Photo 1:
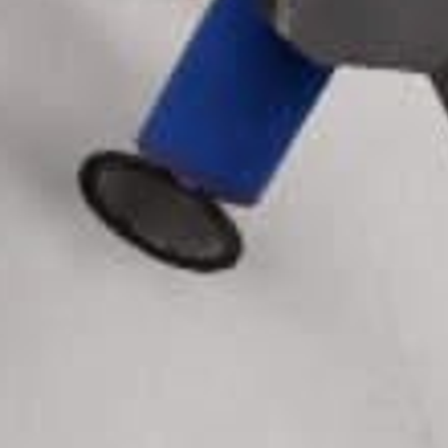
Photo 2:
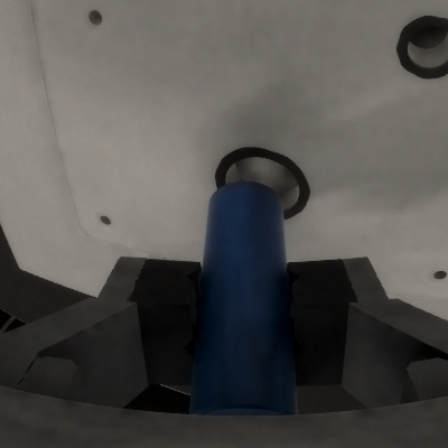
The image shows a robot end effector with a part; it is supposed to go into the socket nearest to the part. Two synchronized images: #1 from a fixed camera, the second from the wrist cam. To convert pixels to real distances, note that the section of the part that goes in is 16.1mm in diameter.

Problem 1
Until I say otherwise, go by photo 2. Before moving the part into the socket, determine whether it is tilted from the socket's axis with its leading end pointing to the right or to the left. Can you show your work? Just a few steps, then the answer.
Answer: Leading end at [245, 206]
30 mm back along its center line: [244, 322]
If it were straight, that would be at [201, 315]
The difference has a component of 42.4 px to the right
At about 5.84 px/mm, that's 42.4 / 5.84 = 7.3 mm
Its back end leans asin(7.3 / 30) = 14° that way, so its leading end points to the left
=> Left

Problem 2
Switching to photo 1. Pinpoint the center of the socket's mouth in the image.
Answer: [162, 209]

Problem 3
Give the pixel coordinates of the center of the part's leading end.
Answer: [194, 174]

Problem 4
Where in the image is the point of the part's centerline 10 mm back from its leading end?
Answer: [236, 98]

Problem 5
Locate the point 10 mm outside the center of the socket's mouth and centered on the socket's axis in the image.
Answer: [203, 143]

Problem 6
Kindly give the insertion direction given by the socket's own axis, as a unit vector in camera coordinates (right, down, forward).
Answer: [-0.54, 0.69, 0.47]

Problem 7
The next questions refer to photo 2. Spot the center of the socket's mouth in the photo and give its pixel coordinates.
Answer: [261, 187]

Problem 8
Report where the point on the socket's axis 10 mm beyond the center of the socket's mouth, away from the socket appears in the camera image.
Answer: [251, 216]

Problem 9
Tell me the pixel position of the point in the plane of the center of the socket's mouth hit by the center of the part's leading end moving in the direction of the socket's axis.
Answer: [253, 187]

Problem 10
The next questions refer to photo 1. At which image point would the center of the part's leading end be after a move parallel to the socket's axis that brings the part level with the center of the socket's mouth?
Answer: [166, 219]
